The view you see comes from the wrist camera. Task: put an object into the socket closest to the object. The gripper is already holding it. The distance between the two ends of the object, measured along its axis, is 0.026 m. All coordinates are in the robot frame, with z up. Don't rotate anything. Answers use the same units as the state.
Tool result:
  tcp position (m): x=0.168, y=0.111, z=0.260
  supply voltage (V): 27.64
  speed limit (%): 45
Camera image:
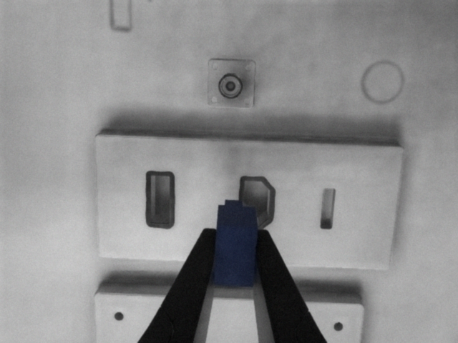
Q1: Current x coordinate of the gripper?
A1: 0.168
